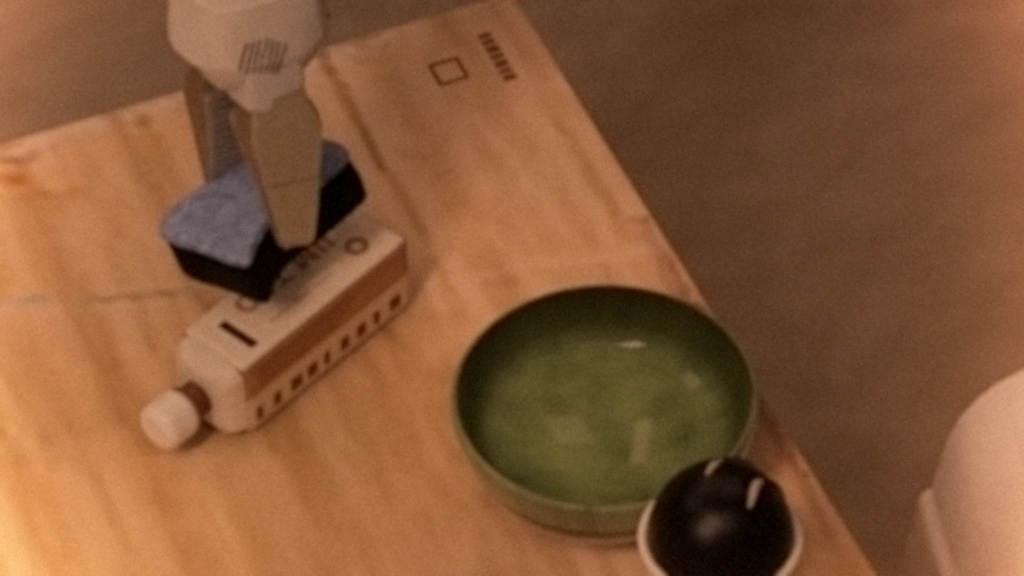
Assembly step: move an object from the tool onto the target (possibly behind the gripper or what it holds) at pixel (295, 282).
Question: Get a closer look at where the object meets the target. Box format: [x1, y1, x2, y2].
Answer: [30, 0, 480, 450]
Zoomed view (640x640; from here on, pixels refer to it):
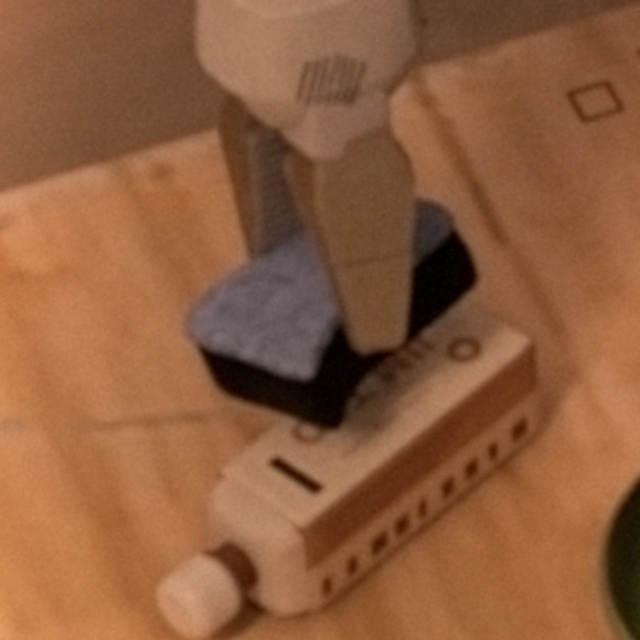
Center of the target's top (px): (377, 401)
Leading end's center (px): (349, 334)
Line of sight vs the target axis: 44°
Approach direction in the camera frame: [0.03, 0.69, 0.72]
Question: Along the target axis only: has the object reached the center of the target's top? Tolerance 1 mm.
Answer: No
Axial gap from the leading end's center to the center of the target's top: 40 mm
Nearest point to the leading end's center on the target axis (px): (371, 338)
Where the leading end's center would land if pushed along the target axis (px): (355, 397)
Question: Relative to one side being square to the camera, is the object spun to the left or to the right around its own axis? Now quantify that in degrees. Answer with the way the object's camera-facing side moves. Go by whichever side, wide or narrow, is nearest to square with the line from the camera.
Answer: 28° right
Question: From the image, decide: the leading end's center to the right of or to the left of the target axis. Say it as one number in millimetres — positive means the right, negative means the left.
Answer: -9
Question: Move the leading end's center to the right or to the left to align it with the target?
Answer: Right
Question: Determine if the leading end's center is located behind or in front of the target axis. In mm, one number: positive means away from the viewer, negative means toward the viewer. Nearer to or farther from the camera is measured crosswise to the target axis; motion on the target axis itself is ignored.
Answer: 4
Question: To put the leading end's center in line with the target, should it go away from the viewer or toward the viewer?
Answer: Toward
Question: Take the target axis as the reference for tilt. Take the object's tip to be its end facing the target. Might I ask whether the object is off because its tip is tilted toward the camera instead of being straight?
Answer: Yes
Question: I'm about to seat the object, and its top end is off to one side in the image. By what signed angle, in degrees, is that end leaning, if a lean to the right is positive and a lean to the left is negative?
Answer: -16°
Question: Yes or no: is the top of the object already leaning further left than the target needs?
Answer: yes
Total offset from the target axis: 10 mm
